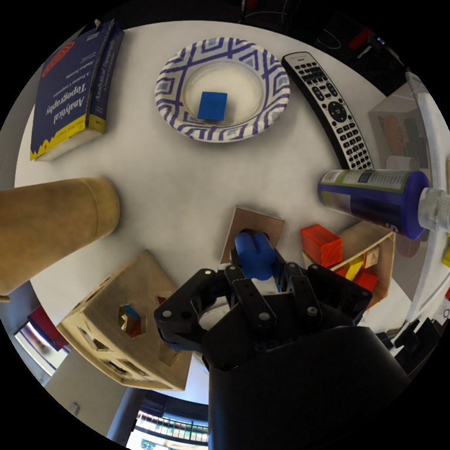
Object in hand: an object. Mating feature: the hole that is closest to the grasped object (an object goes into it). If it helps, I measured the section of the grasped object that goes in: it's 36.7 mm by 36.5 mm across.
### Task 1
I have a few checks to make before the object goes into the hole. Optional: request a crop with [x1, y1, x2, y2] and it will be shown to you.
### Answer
[200, 180, 300, 280]
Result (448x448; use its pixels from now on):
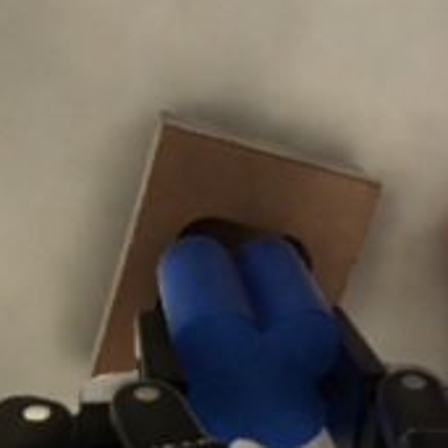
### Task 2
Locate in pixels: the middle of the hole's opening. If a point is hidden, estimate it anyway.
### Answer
(233, 293)
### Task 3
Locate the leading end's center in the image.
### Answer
(226, 300)
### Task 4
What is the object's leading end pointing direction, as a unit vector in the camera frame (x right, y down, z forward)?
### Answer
[-0.02, -0.35, 0.94]
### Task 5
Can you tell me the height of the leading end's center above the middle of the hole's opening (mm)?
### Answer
4.5 mm
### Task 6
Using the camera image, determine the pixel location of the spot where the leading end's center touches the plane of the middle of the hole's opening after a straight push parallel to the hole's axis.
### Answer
(224, 294)
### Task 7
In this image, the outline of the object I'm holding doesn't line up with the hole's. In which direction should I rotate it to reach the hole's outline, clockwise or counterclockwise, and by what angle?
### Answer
Clockwise, 13°.
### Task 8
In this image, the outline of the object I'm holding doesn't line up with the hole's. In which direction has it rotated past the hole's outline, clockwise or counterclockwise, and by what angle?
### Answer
Counterclockwise, 13°.
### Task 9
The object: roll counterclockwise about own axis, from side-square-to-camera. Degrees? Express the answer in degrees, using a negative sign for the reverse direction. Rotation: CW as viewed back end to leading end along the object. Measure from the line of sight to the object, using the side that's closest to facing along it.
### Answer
-21
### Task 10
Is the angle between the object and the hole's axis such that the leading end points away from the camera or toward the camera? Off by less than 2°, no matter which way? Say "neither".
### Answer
toward
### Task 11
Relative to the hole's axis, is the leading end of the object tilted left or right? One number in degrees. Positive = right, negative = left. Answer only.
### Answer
-2
